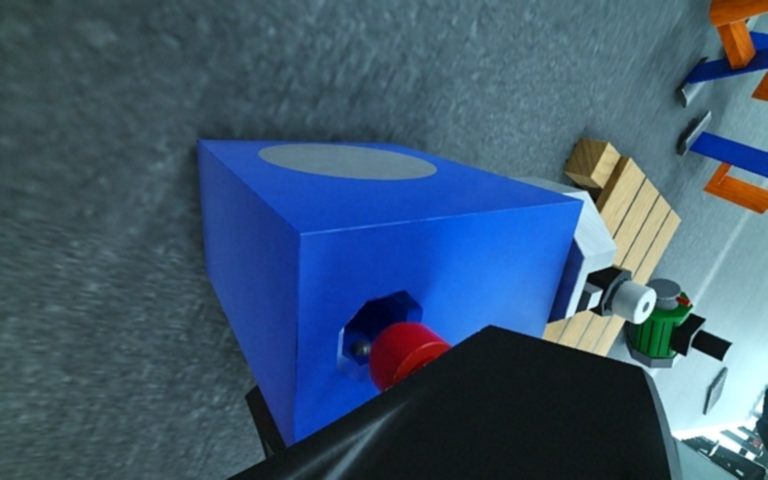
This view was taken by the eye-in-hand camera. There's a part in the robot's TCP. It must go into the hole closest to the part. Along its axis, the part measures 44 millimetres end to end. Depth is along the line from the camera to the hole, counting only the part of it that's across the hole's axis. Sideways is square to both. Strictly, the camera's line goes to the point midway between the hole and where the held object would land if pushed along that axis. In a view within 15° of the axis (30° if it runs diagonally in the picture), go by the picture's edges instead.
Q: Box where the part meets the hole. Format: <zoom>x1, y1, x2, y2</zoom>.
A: <zoom>280, 270, 440, 430</zoom>
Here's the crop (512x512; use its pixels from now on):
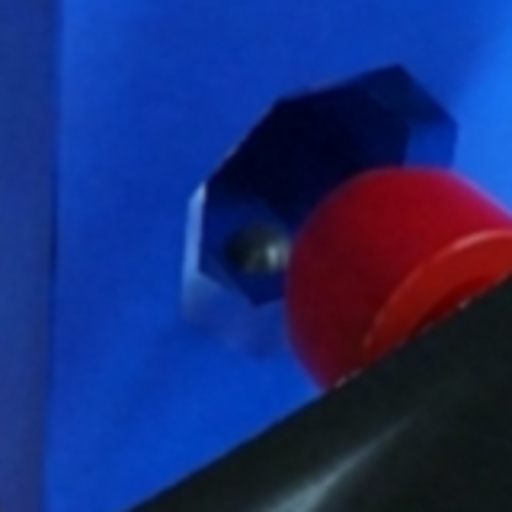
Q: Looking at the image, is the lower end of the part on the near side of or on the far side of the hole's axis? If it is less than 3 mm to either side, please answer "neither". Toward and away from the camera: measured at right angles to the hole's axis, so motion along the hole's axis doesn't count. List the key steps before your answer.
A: Leading end at (364, 250), hole at (326, 215)
Gap along the axis ≈ 4.1 mm
Pushed straight in, it lands at (331, 216)
Its miss has a component of 4.7 px to the far side
Scale that way ≈ 9.51 px/mm
Offset = 4.7 / 9.51 = 0.5 mm
So: neither
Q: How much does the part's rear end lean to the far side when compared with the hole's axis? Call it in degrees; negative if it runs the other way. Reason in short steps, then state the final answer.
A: If it were straight, the part would be seen about 52° from end-on
It's seen about 45° from end-on
Its rear end leans 52 - 45 = 7° to the near side, so its leading end points to the far side
So: -7
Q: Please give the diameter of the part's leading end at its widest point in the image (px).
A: 205
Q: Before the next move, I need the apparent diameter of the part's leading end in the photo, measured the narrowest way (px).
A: 145
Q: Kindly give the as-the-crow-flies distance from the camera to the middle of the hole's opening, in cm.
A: 8.7 cm
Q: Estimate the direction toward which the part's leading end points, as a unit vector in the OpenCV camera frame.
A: [-0.49, -0.28, 0.83]
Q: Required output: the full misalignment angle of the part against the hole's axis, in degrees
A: 6
